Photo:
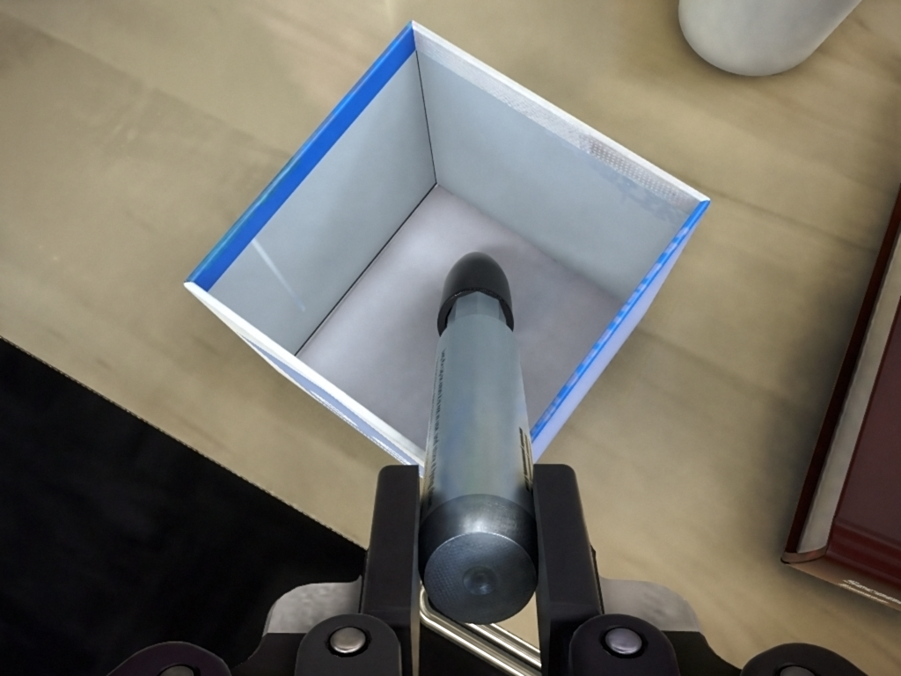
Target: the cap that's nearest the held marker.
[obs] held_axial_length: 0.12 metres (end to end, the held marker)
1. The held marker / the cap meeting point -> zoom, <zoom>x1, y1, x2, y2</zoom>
<zoom>380, 250, 540, 410</zoom>
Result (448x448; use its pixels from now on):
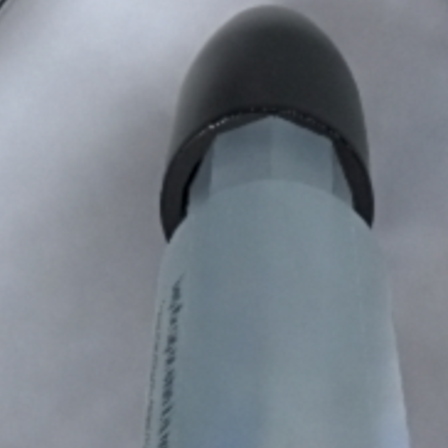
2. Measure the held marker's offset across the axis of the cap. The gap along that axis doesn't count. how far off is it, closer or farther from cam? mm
closer, 2.7 mm
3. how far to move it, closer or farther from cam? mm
farther, 2.7 mm
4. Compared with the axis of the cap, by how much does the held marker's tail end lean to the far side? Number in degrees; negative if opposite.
-1
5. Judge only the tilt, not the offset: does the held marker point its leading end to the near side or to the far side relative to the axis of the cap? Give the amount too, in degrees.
Far side, 1°
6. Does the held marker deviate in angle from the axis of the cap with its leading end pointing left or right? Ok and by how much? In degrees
0°
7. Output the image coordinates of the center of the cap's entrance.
[267, 210]
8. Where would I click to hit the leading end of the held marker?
[270, 191]
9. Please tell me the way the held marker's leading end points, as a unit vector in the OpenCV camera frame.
[0.03, -0.37, 0.93]
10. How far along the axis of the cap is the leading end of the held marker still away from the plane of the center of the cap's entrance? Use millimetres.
1.6 mm
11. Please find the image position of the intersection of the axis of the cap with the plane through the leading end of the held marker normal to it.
[266, 216]
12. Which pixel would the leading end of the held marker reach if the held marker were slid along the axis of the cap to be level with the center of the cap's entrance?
[270, 186]
